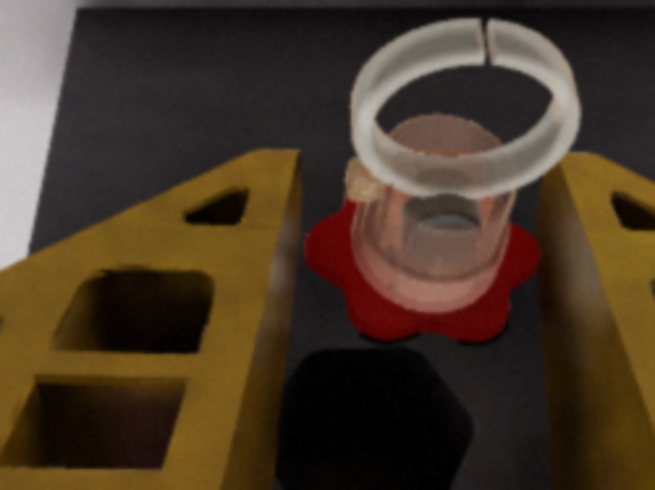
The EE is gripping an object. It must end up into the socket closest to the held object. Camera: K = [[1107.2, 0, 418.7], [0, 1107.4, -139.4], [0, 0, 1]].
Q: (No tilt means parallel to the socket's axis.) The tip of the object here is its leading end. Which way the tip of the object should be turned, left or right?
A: It should be turned to the right.
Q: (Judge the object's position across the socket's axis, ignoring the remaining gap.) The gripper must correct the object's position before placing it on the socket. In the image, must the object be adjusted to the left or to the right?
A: To the left
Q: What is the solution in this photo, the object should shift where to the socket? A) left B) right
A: A
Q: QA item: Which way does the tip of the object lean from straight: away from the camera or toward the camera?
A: The tip leans 5° toward the camera.
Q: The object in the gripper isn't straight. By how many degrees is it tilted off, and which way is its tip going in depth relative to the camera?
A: 5°, tip toward the camera
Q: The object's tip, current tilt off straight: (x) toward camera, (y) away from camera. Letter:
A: x
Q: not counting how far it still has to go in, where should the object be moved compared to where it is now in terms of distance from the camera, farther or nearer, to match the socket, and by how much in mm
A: nearer, 6.7 mm
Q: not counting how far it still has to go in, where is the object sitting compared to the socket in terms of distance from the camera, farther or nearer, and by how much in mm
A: farther, 6.7 mm
